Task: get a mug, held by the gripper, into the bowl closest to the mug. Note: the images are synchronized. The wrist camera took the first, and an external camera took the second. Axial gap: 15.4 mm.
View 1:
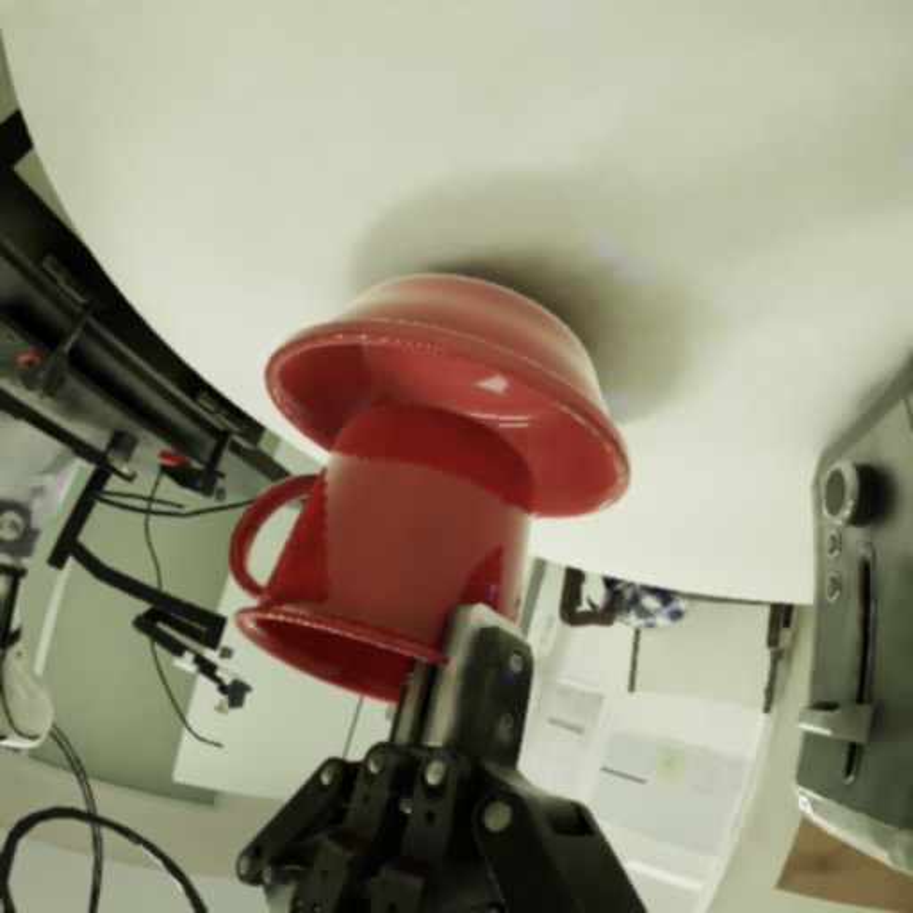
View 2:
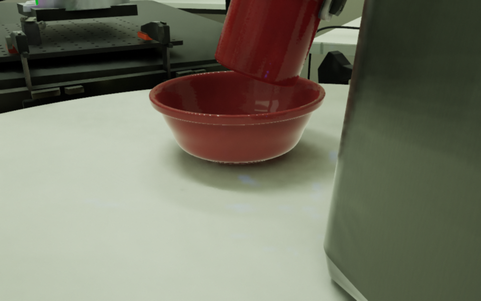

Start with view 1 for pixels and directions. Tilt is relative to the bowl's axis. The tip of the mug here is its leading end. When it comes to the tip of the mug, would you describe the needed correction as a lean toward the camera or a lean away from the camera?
Toward

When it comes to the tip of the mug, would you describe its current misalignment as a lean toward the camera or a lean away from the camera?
Away
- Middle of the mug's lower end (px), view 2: (254, 72)

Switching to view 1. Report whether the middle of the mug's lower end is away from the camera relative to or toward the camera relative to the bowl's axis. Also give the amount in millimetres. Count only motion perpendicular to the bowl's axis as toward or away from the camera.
Toward, 16.4 mm

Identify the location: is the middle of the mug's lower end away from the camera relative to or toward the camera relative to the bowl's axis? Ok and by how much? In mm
Toward, 16.4 mm
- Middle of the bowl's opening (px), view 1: (438, 453)
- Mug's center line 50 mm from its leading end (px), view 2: (272, 19)
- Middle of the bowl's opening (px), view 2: (237, 89)
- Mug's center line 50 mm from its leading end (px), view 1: (398, 590)
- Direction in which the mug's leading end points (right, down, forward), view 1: [0.21, -0.75, 0.63]
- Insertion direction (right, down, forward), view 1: [0.28, -0.90, 0.34]
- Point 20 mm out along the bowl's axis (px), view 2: (236, 67)

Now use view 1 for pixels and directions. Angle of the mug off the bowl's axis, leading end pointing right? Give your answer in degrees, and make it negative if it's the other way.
0
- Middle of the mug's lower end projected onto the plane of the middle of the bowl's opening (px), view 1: (445, 440)
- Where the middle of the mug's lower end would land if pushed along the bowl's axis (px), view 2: (254, 88)
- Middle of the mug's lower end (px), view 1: (434, 475)

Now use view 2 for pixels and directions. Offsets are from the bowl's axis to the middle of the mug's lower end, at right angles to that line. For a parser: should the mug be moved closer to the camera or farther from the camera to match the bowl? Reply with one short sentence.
It should be moved closer to the camera.

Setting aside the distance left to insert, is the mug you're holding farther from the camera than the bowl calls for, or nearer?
Farther
